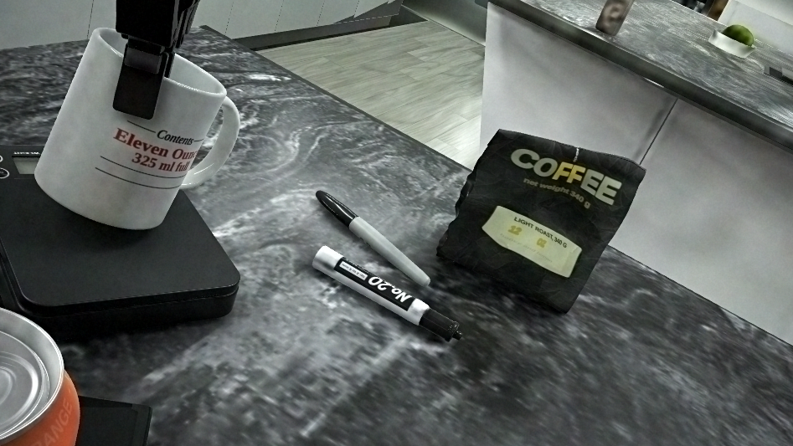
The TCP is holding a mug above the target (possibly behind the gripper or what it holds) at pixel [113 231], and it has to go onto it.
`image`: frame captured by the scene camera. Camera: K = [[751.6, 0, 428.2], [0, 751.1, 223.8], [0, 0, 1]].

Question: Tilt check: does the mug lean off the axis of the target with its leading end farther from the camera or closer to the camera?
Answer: closer
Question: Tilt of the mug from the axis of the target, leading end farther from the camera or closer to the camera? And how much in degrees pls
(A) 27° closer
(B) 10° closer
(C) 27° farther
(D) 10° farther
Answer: B
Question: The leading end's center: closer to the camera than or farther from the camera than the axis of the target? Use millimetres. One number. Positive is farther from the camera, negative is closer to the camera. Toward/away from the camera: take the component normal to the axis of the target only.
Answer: 14.6
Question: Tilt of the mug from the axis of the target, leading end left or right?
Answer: left
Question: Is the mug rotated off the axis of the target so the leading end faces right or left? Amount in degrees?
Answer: 12° left
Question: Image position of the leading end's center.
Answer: (100,196)
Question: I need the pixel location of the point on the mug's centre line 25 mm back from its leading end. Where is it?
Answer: (116,162)
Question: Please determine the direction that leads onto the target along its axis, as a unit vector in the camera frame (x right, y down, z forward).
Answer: [-0.35, 0.82, 0.45]
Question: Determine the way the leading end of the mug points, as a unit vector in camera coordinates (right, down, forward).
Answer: [-0.49, 0.84, 0.22]
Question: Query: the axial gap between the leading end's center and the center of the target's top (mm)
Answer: 14.6
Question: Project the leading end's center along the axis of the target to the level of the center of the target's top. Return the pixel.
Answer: (97,216)
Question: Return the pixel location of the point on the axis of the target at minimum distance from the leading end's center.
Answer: (117,212)
